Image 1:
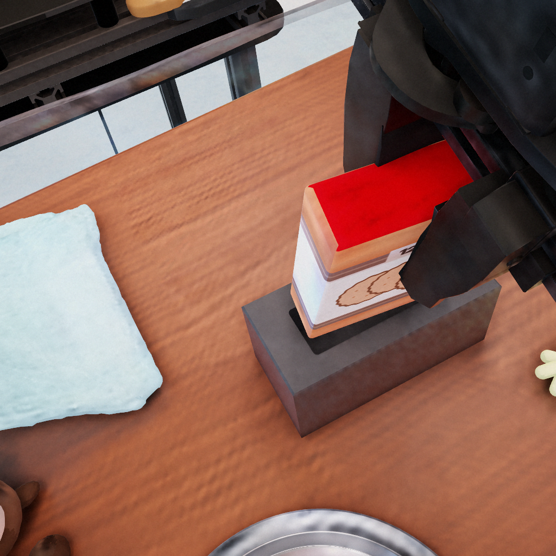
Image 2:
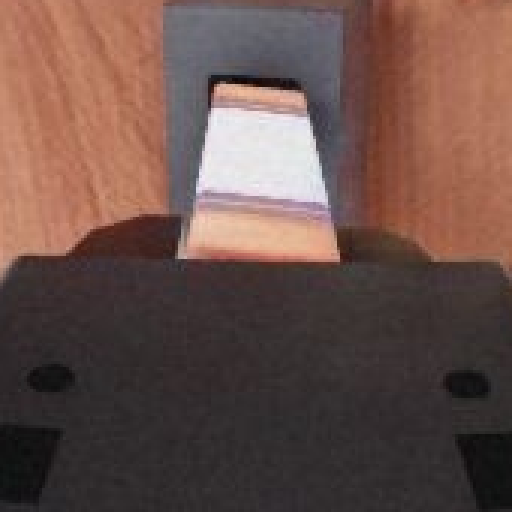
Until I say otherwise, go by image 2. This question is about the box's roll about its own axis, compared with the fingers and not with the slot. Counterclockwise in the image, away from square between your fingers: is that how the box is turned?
No
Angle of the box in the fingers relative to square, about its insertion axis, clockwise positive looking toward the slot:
+6°
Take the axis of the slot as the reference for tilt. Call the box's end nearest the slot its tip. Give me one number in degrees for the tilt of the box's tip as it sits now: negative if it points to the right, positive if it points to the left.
+17°
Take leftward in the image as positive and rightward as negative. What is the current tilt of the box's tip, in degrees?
17°
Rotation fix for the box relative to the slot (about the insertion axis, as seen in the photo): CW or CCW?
CCW
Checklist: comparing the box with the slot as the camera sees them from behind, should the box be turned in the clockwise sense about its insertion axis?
No
